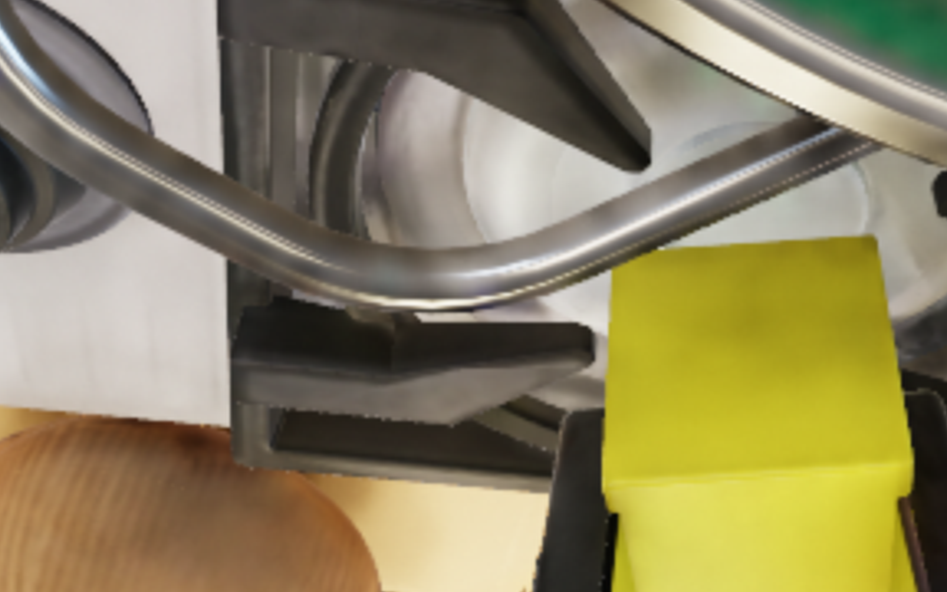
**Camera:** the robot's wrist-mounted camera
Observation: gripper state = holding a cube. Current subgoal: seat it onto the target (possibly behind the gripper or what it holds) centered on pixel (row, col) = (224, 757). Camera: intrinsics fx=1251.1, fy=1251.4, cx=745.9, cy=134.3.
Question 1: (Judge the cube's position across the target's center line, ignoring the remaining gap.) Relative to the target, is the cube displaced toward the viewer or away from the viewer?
Toward the viewer
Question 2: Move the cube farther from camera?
Yes
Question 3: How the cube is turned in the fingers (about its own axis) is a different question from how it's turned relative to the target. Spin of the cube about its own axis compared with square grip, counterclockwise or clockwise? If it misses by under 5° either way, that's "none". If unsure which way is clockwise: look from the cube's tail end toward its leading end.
none
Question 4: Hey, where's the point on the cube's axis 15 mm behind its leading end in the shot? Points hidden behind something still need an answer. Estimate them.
[756, 432]
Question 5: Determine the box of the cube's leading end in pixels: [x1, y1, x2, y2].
[610, 231, 876, 402]
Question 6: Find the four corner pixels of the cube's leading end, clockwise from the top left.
[610, 248], [876, 231], [871, 387], [639, 402]
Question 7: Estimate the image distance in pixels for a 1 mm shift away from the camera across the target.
5.1
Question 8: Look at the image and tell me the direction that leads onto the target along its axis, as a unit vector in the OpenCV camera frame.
[-0.06, -0.67, 0.74]
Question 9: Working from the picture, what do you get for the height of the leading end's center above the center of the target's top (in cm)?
2.22
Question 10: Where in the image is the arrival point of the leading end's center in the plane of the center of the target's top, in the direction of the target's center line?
[739, 189]
